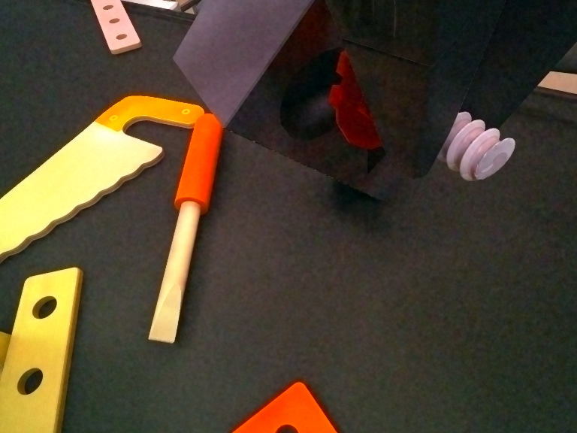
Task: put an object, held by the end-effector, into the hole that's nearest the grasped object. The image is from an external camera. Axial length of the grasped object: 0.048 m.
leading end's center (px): (366, 79)
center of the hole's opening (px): (323, 98)
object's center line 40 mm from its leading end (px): (463, 143)
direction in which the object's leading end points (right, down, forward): [-0.39, -0.64, 0.67]
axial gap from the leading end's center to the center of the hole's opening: 12.7 mm
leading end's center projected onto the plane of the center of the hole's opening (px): (341, 60)
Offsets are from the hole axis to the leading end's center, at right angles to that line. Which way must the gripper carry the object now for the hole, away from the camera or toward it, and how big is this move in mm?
Away from the camera, 4.1 mm.
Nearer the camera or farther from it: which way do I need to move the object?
Farther from it.
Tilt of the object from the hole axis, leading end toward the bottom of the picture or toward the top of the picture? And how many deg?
down, 2.1°
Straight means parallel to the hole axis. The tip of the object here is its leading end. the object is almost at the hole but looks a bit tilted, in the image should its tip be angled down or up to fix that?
its tip should be angled up.
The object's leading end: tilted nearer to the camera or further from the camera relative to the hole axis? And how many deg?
further, 12.0°
